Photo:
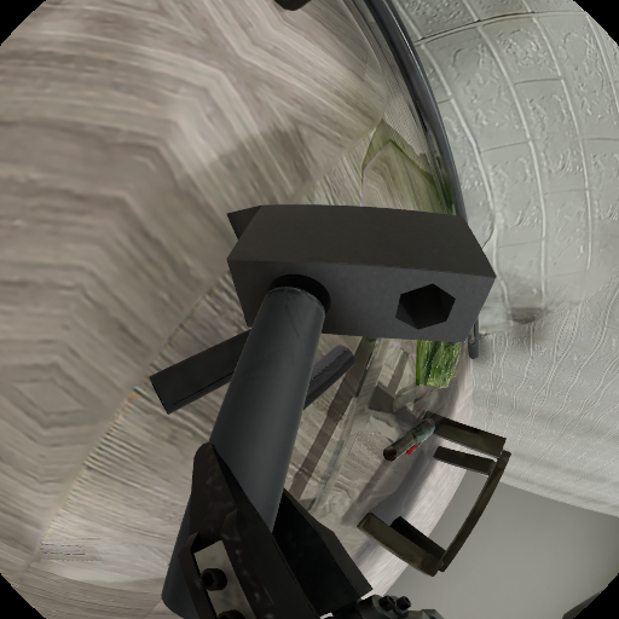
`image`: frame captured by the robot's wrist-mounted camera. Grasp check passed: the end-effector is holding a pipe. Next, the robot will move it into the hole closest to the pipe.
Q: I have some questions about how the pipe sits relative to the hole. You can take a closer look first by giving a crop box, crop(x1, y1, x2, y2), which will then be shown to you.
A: crop(140, 220, 460, 540)
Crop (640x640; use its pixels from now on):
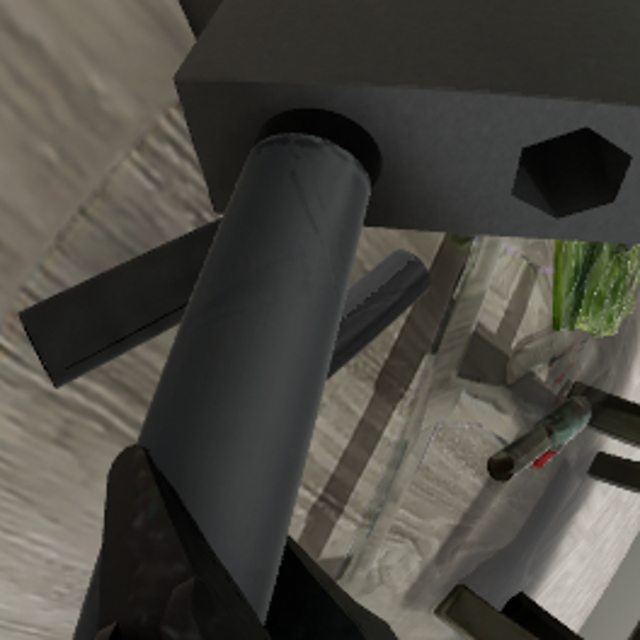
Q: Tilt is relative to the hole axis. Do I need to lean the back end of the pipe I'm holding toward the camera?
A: Yes.
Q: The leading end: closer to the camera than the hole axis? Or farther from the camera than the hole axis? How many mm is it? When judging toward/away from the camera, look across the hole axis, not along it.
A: 1 mm farther
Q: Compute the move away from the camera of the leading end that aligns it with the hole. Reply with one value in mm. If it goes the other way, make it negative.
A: -1
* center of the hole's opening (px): (317, 158)
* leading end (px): (308, 177)
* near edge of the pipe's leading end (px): (319, 135)
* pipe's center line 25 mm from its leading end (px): (277, 273)
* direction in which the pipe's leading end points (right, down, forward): [0.21, -0.75, 0.63]
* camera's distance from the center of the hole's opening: 12.6 cm
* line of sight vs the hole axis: 45°
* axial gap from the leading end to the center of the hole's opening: 5 mm
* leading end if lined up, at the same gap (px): (313, 174)
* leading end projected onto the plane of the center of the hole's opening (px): (312, 162)
